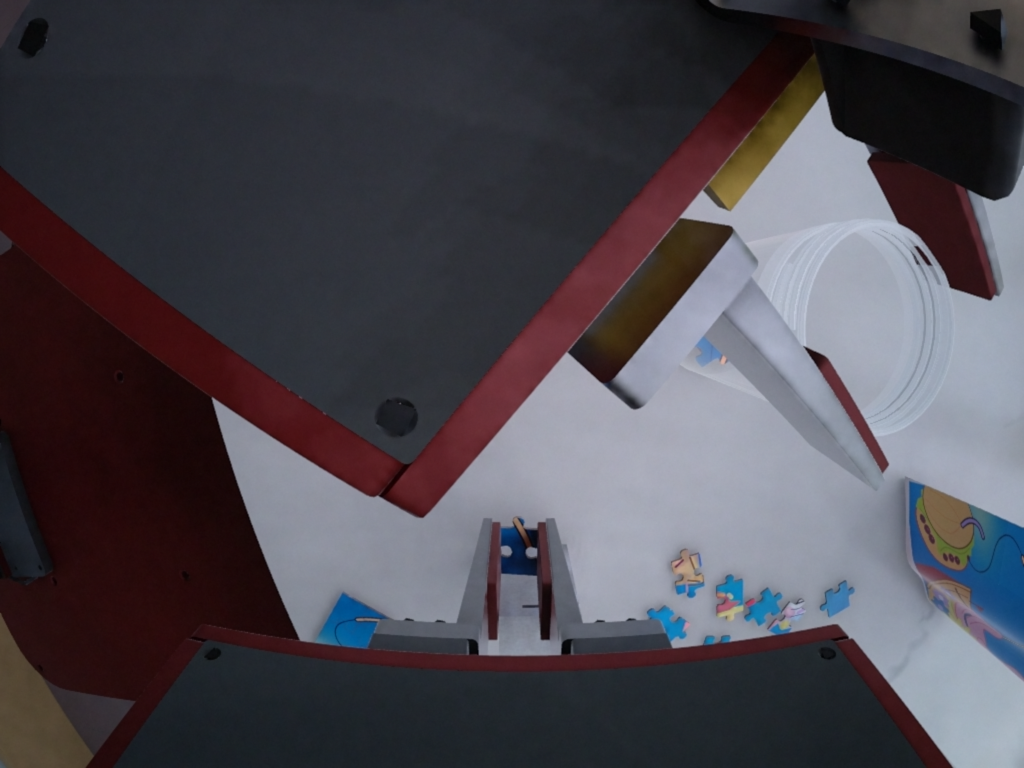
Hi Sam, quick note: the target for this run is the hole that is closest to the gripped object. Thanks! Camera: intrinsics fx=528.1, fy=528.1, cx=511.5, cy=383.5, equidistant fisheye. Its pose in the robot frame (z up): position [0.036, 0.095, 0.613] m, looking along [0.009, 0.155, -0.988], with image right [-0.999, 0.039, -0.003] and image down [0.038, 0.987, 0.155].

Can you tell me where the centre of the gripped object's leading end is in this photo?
(518, 574)
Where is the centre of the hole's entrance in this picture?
(543, 606)
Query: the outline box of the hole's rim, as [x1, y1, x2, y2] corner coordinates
[522, 603, 563, 608]
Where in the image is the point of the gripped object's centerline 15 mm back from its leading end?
(518, 540)
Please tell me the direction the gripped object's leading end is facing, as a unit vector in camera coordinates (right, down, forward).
[0.01, 0.98, 0.20]
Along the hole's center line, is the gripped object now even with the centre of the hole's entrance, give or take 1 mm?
no
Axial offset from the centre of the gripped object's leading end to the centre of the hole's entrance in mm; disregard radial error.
9.8 mm
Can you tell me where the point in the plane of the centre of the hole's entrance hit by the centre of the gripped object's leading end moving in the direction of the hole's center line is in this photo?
(519, 595)
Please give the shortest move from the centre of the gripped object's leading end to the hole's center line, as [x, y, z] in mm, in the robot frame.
[-8.9, 0.2, 8.2]
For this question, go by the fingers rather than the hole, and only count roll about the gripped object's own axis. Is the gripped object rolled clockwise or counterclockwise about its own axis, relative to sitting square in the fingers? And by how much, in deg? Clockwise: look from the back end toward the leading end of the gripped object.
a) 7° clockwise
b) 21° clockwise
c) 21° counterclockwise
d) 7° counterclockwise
a
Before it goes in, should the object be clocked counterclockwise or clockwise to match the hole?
counterclockwise
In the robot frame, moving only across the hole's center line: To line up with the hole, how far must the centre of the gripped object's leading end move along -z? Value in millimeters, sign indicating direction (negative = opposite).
-8.2
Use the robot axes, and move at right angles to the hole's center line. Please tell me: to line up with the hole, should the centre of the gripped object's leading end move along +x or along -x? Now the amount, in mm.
-x, 8.9 mm
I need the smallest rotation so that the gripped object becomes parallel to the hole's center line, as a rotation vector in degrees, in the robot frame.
[3, 0, 1]
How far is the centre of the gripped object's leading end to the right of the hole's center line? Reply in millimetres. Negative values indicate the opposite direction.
-9.1
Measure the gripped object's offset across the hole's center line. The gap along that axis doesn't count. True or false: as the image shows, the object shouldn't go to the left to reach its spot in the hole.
True
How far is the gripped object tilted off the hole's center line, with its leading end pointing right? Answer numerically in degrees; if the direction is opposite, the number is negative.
-1
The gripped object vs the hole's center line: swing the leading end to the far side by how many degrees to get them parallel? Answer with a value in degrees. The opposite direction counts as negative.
-3
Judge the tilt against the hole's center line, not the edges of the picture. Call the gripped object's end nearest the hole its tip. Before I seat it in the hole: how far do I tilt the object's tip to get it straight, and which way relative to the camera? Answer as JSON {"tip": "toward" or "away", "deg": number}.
{"tip": "toward", "deg": 3}
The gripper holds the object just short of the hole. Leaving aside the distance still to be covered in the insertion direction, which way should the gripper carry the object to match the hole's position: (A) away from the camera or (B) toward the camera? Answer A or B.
B
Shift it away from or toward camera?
Toward
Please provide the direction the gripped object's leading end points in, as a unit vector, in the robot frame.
[0.03, 1.00, -0.05]
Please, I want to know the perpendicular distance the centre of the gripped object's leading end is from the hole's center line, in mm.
12.1 mm
